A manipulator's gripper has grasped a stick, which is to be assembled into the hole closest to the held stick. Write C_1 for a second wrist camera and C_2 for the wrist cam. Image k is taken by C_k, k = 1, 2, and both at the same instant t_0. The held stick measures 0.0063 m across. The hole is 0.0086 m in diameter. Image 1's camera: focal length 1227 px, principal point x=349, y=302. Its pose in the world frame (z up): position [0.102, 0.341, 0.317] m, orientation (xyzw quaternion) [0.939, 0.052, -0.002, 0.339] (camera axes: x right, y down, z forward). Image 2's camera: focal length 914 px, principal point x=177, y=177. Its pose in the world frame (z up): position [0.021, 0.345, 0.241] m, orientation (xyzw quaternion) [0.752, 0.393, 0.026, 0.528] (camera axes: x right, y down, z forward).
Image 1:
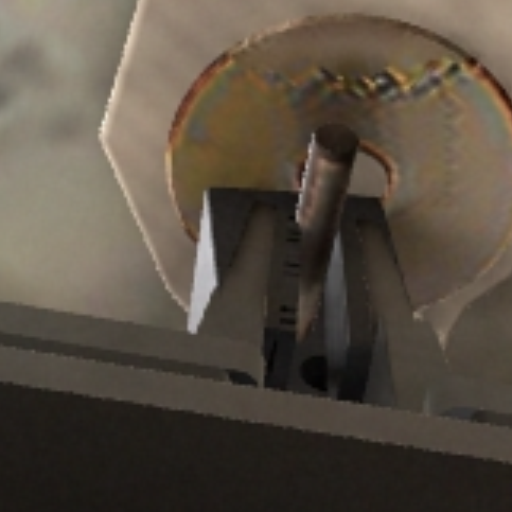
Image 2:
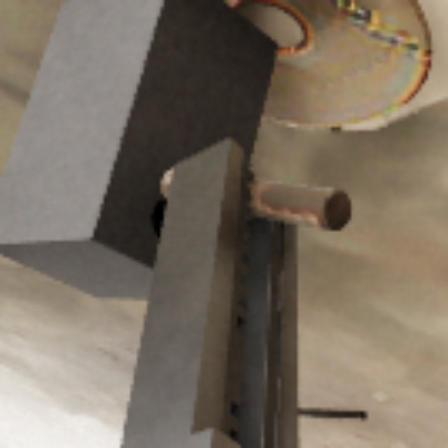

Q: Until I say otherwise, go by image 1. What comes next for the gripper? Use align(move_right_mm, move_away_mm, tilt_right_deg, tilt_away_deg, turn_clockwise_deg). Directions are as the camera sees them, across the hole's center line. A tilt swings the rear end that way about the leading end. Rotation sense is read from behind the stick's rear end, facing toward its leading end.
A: align(6.7, -2.9, -1, 12, 0)
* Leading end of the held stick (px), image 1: x=293, y=326
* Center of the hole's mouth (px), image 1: x=326, y=373
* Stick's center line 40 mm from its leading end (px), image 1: x=332, y=154
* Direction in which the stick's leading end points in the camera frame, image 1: [-0.17, 0.61, 0.78]
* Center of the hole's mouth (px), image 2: x=168, y=220
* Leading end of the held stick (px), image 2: x=173, y=184
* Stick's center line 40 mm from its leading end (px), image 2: x=323, y=208
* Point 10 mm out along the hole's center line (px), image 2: x=203, y=217
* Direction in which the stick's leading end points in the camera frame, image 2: [-0.58, -0.08, 0.81]
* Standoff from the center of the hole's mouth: 0.58 cm
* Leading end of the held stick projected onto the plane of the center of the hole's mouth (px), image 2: x=153, y=187
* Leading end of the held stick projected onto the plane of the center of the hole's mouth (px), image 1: x=288, y=352

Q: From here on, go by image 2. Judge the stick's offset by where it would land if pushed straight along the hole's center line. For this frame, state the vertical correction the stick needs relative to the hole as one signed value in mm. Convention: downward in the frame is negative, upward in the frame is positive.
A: -6.7 mm

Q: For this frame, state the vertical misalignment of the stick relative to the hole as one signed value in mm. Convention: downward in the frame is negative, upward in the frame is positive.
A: +6.7 mm
